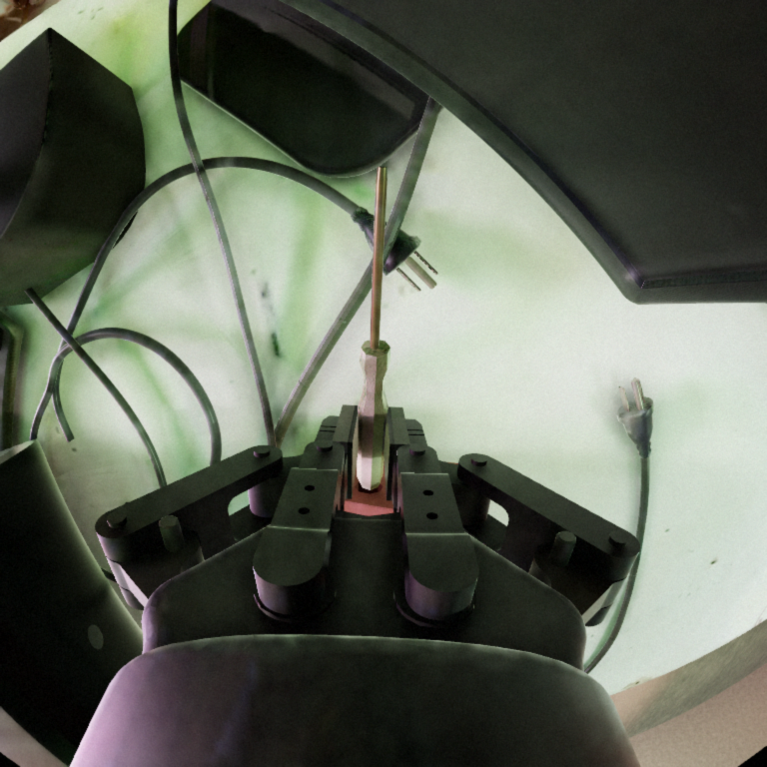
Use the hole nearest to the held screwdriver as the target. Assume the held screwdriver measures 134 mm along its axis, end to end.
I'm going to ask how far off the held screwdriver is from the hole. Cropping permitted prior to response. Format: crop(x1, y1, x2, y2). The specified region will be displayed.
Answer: crop(280, 390, 420, 530)
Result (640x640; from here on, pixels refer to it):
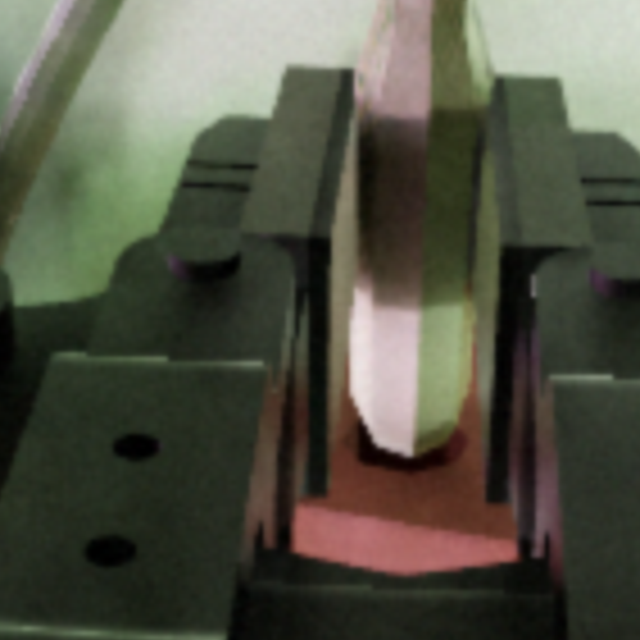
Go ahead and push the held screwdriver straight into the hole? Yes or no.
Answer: No. Tilt the held screwdriver's tail end 29° further from the camera, pivoting on its leading end. Then push it straight in.
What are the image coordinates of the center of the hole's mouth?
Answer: [404, 441]
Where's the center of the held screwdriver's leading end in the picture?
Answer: [409, 413]
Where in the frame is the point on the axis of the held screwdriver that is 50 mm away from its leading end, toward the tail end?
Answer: [419, 60]
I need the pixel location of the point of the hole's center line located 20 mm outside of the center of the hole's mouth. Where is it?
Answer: [408, 261]
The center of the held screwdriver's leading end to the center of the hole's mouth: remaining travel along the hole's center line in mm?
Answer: 3.1 mm
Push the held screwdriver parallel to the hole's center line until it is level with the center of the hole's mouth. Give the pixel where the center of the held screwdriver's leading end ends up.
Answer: [408, 440]
